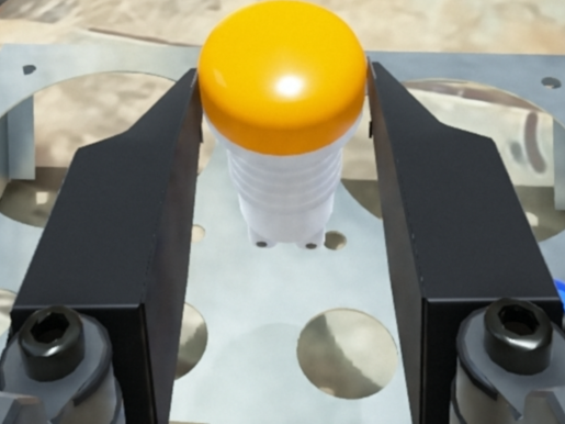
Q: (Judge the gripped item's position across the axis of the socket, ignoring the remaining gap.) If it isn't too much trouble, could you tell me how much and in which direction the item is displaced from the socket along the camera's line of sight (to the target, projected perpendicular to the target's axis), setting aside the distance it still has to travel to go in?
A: 2.1 mm toward the camera
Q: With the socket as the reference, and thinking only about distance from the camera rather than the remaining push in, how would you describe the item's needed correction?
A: Further from the camera
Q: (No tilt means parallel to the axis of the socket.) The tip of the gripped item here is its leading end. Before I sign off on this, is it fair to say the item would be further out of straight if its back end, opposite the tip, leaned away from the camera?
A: No
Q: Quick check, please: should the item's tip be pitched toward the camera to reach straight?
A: Yes
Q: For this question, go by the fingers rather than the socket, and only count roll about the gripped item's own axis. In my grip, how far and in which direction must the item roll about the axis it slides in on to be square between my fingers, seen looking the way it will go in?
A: 3° counterclockwise
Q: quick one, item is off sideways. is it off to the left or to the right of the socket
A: to the left
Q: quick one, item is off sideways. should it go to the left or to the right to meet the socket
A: to the right
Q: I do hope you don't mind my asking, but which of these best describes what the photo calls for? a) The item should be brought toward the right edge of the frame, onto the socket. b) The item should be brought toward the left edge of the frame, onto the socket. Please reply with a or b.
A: a
